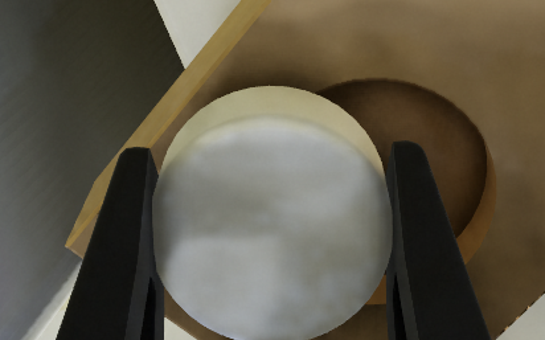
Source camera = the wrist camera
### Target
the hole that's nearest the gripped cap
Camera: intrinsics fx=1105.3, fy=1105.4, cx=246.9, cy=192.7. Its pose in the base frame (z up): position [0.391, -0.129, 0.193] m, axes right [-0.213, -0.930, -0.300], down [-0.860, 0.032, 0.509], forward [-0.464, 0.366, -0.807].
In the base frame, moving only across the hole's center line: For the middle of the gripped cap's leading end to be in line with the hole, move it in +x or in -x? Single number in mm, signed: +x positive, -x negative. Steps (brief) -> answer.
Move right ≈ 13.6 mm, along [-0.16, -0.95, -0.26]
Move away from the camera ≈ 3.0 mm, along [-0.98, 0.12, 0.14]
x: 13.6 × -0.16 + 3.0 × -0.98 = -5.1 mm
Answer: -5.1
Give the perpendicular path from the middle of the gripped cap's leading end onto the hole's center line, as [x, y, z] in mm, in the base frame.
[-5.1, -12.6, -3.1]
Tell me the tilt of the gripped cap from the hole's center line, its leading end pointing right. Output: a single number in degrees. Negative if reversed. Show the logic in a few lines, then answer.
Leading end at [272, 197]
10 mm back along its center line: [270, 222]
If it were straight, that would be at [269, 228]
The difference has a component of 1.5 px right
At about 7.97 px/mm, that's 1.5 / 7.97 = 0.2 mm
Its rear end leans asin(0.2 / 10) = 1° that way, so its leading end points left
Answer: -1
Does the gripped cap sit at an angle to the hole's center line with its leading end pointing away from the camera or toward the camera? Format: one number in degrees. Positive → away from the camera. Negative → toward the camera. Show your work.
If it were straight, the gripped cap would be seen about 23° from end-on
It's seen about 19° from end-on
Its rear end leans 23 - 19 = 4° toward the camera, so its leading end points away from the camera
Answer: 4
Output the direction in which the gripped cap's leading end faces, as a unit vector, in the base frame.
[-0.18, 0.30, -0.94]
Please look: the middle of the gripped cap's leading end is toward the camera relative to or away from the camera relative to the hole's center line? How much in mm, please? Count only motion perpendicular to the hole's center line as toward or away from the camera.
Toward, 3.0 mm
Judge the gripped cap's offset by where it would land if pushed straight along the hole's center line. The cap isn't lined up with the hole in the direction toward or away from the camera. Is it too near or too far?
Too near
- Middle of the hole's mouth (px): [372, 196]
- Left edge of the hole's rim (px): [249, 199]
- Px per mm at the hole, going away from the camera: 6.6
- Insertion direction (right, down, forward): [0.05, -0.39, 0.92]
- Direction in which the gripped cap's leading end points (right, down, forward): [0.04, -0.31, 0.95]
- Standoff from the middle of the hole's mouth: 6.4 mm
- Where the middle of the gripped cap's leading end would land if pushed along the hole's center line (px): [273, 179]
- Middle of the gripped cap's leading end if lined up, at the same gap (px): [374, 215]
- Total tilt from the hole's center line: 5°
